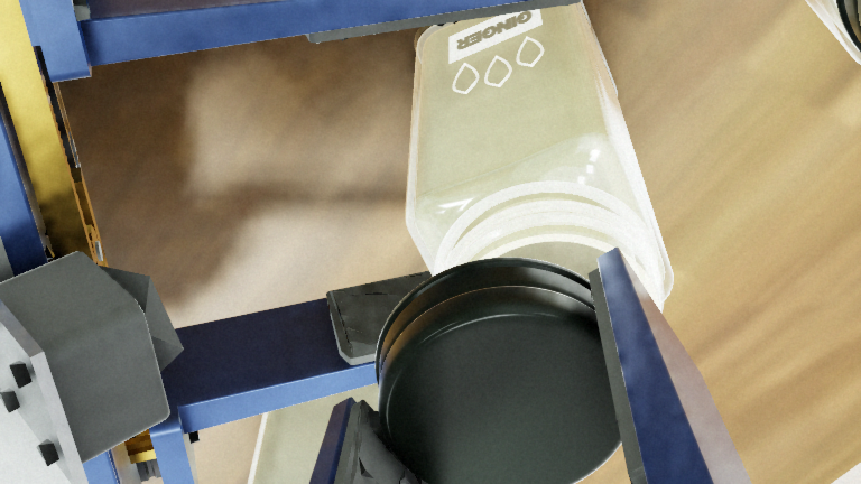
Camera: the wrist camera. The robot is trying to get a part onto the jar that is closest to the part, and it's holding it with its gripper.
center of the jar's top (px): (551, 323)
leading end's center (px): (501, 360)
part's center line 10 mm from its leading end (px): (506, 401)
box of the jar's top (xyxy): [443, 233, 661, 403]
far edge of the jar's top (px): (558, 404)
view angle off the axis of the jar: 39°
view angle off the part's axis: 39°
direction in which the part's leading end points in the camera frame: [-0.02, -0.53, 0.85]
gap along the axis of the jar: 2.8 mm
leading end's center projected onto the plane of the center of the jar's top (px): (500, 349)
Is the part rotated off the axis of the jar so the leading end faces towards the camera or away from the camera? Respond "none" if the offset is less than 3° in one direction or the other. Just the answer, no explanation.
none
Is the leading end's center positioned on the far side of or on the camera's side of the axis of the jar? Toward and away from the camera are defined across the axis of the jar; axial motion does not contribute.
far side
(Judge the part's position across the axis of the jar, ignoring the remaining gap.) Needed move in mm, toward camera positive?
4.7 mm
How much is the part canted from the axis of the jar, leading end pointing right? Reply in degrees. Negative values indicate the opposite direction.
-2
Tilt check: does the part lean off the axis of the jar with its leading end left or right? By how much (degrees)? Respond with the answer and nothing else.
2° left
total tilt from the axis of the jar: 3°
